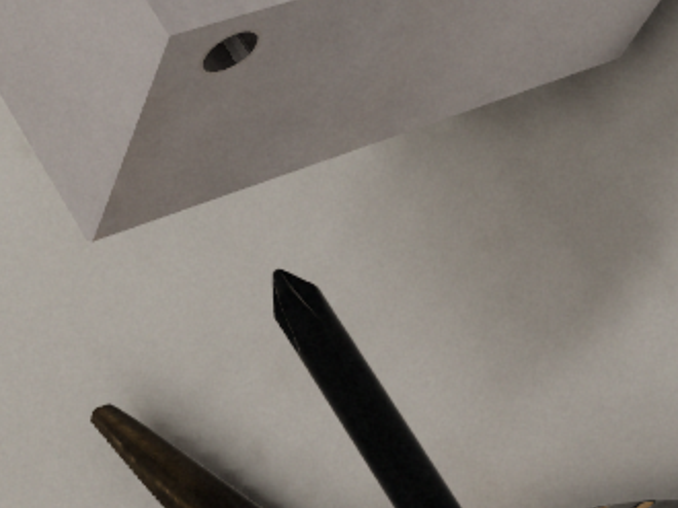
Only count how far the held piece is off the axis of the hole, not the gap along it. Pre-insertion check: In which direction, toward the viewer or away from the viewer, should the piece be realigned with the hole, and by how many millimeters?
Toward the viewer, 5.4 mm

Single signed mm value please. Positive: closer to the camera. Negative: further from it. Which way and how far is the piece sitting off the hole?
-5.4

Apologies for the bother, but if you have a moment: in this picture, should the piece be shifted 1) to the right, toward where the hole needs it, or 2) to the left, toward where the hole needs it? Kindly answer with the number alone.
1

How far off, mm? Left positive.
6.6 mm

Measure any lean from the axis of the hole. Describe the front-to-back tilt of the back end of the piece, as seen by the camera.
Leaning toward the camera

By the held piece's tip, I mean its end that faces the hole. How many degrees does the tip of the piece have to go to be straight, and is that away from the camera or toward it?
15°, toward the camera
